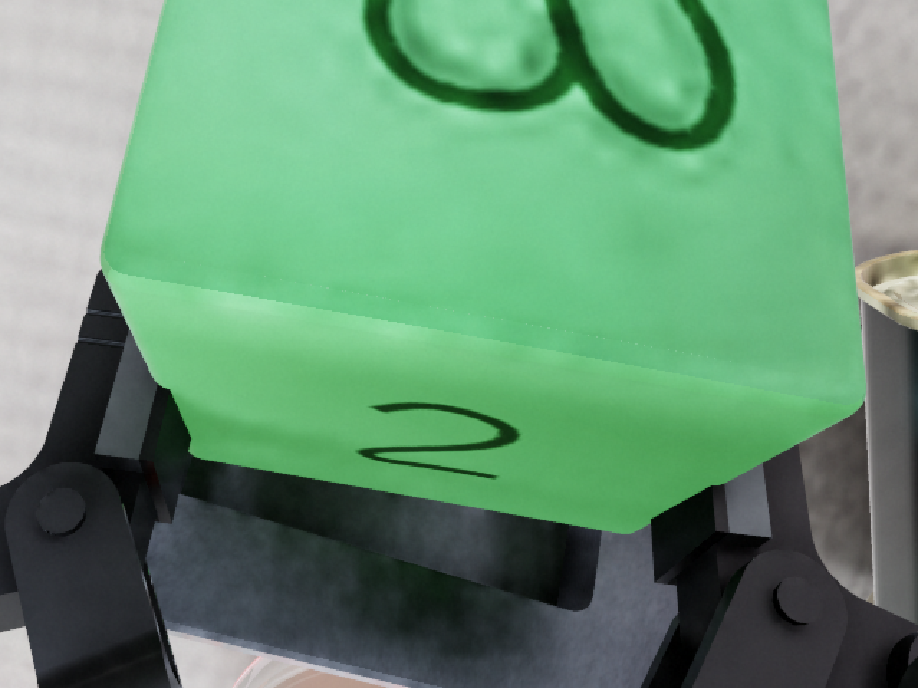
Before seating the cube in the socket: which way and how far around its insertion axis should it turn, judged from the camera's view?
clockwise 6°
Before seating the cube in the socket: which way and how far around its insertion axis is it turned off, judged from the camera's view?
counterclockwise 6°
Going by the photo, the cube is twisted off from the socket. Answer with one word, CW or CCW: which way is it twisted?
CCW
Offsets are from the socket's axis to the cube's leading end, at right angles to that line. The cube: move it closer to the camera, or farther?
Closer
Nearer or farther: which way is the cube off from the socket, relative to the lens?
Farther
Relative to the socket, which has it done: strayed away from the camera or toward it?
away
